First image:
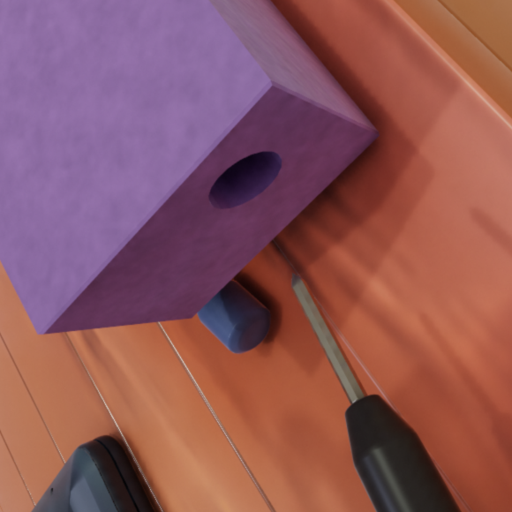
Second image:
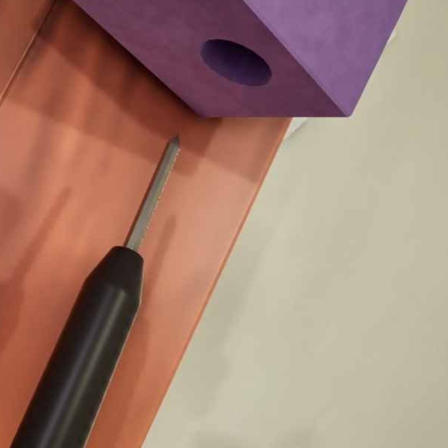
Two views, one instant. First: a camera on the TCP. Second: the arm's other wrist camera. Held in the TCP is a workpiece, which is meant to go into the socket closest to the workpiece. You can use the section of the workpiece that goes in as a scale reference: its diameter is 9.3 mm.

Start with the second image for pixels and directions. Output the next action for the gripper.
Swing the workpiece's tail end 5 deg left and 10 deg to the far side, pivoting on its leading end. Move the workpiece 0.0028 m right. Then slide it straight in.
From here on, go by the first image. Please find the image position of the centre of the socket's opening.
(246, 180)
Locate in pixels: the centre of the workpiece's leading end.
(292, 272)
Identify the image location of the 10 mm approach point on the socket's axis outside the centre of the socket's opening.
(280, 229)
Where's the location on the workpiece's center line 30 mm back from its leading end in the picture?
(389, 455)
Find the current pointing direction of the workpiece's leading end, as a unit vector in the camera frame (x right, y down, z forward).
[-0.45, -0.76, 0.48]
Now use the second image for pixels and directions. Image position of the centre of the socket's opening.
(235, 63)
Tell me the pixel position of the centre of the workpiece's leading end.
(178, 133)
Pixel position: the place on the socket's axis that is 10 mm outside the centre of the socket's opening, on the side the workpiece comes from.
(208, 112)
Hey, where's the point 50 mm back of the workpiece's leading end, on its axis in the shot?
(55, 427)
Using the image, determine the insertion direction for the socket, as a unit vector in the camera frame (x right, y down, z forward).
[0.48, -0.86, 0.15]
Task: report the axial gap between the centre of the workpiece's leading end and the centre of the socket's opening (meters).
0.0160 m
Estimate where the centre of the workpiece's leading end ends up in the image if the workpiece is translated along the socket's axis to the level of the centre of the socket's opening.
(221, 53)
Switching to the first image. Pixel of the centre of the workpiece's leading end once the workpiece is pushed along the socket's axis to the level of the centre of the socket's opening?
(237, 193)
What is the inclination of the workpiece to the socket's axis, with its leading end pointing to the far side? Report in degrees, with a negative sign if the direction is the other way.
9
